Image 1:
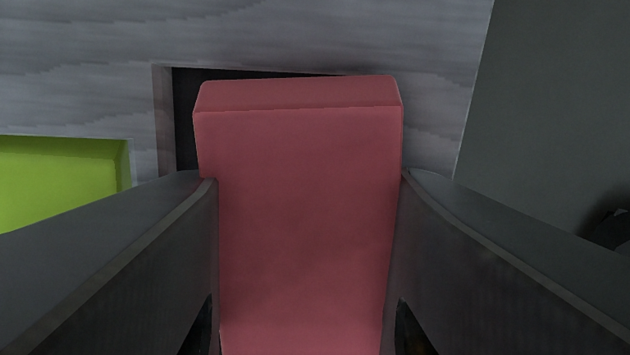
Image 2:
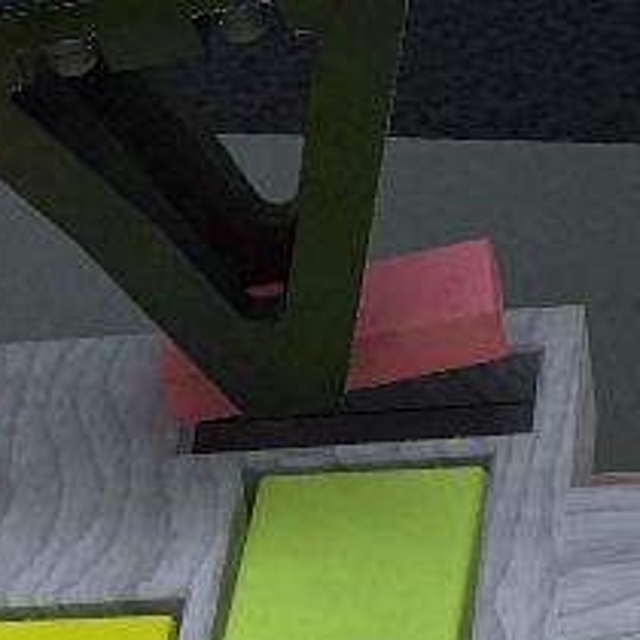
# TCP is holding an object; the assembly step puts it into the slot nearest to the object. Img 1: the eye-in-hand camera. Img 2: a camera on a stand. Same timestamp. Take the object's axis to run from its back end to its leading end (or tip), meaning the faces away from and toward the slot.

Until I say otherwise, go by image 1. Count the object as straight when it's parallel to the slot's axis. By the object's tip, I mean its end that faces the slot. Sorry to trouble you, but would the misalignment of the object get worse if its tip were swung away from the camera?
Yes

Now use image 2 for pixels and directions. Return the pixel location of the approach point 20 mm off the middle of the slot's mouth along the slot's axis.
x=338, y=261

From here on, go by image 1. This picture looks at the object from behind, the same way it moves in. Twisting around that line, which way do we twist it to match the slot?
Clockwise.

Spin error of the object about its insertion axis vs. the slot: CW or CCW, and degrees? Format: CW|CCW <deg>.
CCW 6

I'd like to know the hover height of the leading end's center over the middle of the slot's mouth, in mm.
3.5 mm

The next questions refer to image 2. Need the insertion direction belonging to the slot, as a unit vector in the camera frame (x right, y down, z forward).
[0.15, 0.86, 0.49]

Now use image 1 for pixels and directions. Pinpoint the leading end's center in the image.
x=305, y=253

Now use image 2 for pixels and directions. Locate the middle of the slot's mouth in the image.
x=357, y=399

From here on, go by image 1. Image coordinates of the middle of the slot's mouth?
x=261, y=245

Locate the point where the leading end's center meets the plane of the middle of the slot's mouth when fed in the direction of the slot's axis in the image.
x=304, y=233

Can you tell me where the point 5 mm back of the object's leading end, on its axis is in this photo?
x=305, y=281

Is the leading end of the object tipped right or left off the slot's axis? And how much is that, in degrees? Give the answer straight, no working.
right, 1°

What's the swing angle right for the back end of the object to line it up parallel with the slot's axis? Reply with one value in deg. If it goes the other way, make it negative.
1

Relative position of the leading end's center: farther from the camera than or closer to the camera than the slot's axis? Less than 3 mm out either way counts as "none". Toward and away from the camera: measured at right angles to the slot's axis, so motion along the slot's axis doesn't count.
none

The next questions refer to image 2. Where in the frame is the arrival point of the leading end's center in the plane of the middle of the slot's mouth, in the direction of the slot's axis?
x=342, y=380

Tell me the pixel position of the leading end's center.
x=339, y=356

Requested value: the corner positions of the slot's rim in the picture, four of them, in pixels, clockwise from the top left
x=186, y=367, x=542, y=344, x=534, y=431, x=168, y=454

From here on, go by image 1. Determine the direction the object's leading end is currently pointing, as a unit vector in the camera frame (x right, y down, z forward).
[-0.02, -0.51, 0.86]

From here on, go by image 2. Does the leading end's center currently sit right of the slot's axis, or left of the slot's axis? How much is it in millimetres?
left, 1.5 mm

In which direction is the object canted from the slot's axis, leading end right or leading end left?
right
